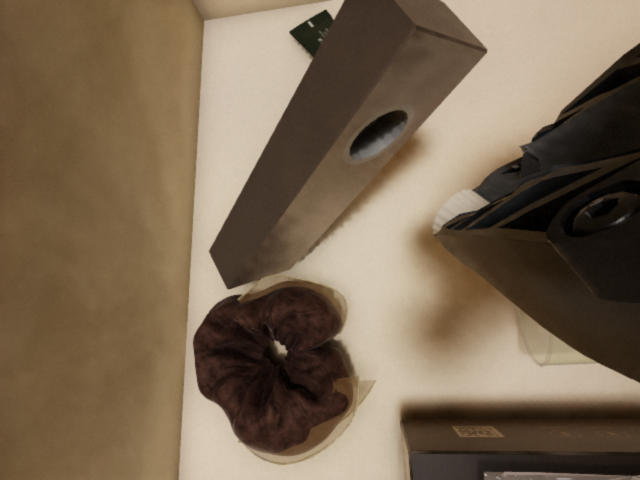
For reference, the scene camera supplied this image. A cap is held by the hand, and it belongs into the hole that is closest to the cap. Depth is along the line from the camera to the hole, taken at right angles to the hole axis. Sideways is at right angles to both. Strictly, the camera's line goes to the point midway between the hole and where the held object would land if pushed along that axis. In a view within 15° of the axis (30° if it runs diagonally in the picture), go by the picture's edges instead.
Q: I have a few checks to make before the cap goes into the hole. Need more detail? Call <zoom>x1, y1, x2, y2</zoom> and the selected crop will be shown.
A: <zoom>270, 50, 520, 300</zoom>
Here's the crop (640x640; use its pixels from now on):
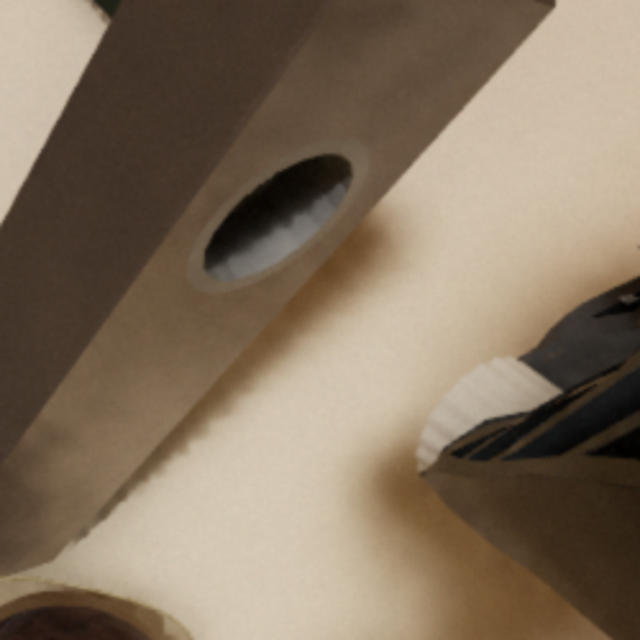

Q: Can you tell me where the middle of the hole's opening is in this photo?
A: (277, 221)

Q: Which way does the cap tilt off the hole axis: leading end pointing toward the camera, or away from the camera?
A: Away

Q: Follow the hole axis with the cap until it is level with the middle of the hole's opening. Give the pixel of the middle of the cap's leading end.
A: (325, 225)

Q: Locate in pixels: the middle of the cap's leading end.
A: (471, 421)

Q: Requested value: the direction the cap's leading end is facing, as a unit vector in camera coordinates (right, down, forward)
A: [-0.51, -0.56, 0.66]

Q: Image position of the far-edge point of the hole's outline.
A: (299, 247)

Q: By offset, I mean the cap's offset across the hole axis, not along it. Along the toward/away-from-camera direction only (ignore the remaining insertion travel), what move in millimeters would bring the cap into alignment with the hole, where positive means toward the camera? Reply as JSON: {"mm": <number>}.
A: {"mm": 8.8}

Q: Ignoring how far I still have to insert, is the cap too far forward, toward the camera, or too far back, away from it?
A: It's too far back.

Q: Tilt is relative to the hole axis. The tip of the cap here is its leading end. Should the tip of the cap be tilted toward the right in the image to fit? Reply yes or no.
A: yes

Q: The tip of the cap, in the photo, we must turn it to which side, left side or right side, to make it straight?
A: right

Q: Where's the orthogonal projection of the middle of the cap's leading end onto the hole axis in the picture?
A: (431, 432)

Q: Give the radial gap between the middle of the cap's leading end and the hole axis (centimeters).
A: 0.96 cm
